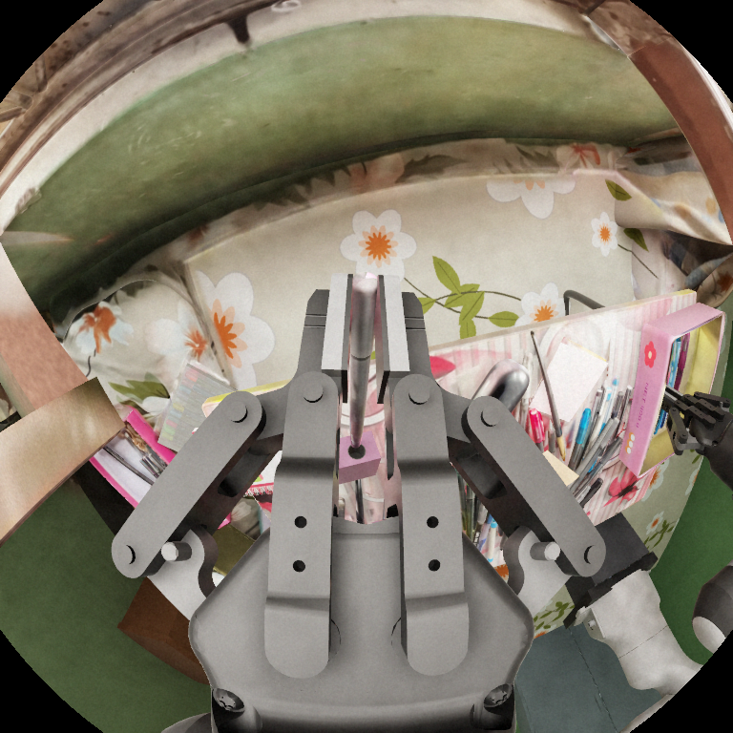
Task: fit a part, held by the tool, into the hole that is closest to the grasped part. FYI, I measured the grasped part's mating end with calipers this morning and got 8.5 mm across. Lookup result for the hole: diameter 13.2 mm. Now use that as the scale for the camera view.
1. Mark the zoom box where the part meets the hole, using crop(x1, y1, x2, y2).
crop(330, 390, 430, 490)
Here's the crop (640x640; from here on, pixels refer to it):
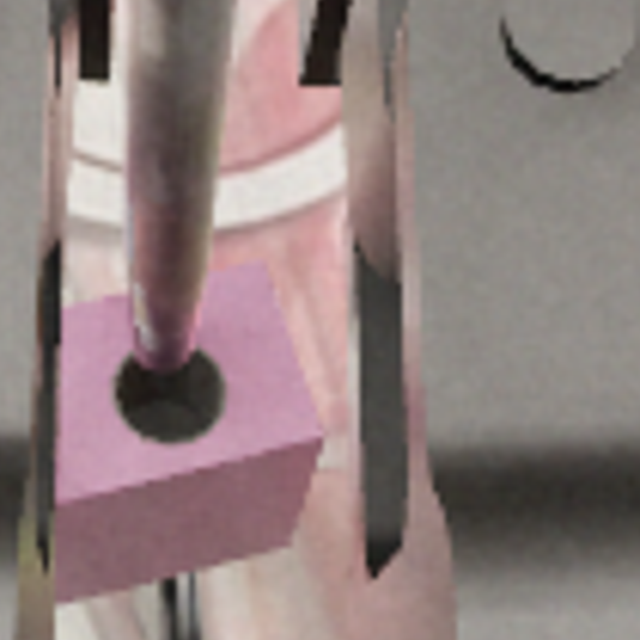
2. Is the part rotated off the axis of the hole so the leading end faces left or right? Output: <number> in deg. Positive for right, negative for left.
1
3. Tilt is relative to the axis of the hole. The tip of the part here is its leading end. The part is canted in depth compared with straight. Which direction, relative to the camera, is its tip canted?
Away from the camera
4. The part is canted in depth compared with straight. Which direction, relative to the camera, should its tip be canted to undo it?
Toward the camera
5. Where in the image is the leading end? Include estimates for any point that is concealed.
(161, 347)
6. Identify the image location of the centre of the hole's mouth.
(169, 391)
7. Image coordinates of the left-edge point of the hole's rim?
(116, 384)
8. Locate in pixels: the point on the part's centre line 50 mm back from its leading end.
(171, 175)
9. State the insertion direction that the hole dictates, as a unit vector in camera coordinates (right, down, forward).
[-0.08, 0.61, 0.79]
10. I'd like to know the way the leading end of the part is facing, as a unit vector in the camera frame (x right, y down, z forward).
[-0.05, 0.55, 0.83]
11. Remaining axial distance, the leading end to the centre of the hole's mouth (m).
0.011 m
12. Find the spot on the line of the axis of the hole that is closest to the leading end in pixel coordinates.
(174, 355)
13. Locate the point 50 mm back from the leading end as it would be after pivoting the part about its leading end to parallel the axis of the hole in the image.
(187, 140)
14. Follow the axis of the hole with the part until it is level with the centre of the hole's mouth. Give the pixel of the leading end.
(157, 384)
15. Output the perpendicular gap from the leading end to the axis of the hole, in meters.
0.002 m
